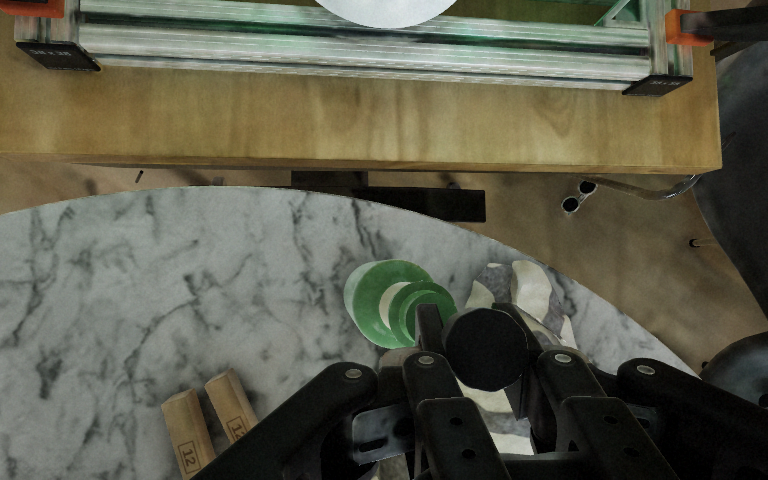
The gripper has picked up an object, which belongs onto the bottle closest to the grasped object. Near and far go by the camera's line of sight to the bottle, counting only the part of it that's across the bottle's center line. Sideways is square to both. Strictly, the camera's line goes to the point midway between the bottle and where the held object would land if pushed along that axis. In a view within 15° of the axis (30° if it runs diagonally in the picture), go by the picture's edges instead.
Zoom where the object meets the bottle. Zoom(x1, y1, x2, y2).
zoom(390, 220, 580, 410)
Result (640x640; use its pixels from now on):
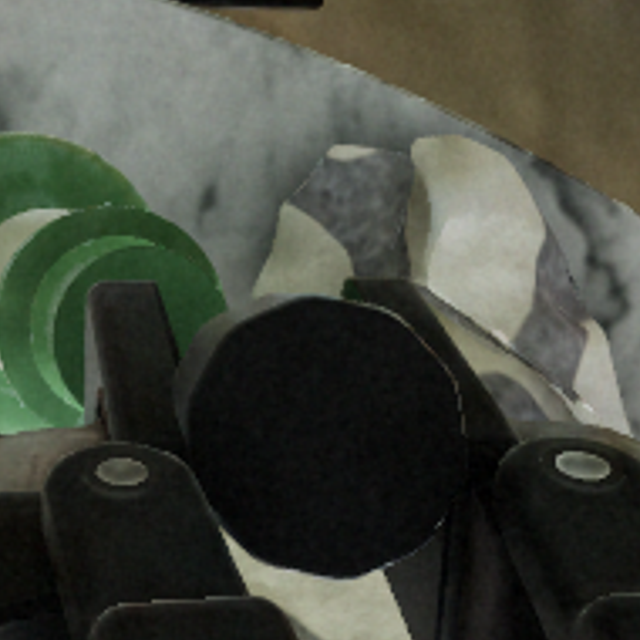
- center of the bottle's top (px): [143, 338]
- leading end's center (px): [291, 420]
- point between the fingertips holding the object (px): [243, 363]
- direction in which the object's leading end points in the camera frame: [0.01, 0.11, 0.99]

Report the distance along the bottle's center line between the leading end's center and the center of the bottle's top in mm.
Hard to tell when looking along the axis: roughly 27 to 46 mm. A side view would help.
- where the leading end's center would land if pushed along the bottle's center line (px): [194, 373]

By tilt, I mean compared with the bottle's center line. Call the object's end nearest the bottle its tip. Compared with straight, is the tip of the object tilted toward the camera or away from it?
The tip is tilted 8° away from the camera.

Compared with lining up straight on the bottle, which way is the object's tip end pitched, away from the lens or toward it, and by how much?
Away from the lens, 8°

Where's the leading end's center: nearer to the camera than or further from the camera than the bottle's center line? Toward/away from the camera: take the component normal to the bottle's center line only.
further

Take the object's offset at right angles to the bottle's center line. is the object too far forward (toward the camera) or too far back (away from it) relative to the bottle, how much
too far back, 7 mm
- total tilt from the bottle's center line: 8 degrees
